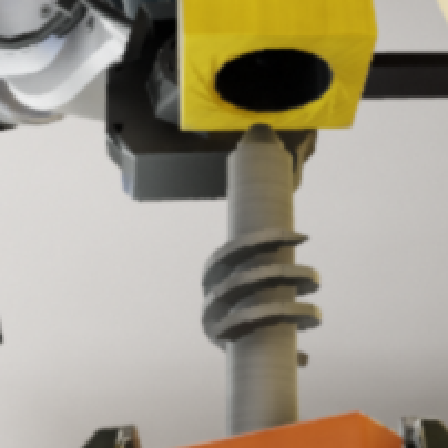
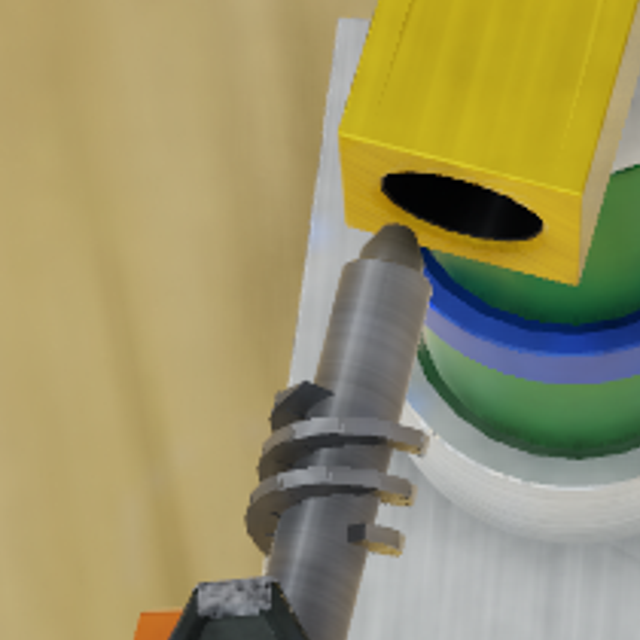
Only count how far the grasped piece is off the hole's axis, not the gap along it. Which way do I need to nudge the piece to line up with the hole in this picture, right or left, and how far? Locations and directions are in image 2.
Right, 4 mm

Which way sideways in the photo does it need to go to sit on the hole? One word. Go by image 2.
right

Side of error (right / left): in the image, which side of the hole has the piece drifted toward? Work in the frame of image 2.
Left

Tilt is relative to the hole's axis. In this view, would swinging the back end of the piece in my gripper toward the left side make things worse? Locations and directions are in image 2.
No

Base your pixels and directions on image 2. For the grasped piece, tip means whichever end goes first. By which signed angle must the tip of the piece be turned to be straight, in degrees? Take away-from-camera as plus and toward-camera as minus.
-4°

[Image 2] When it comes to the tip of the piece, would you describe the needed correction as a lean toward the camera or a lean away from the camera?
Toward

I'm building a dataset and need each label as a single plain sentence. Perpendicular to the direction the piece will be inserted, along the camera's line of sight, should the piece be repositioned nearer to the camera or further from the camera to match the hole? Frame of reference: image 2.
It should be repositioned further from the camera.
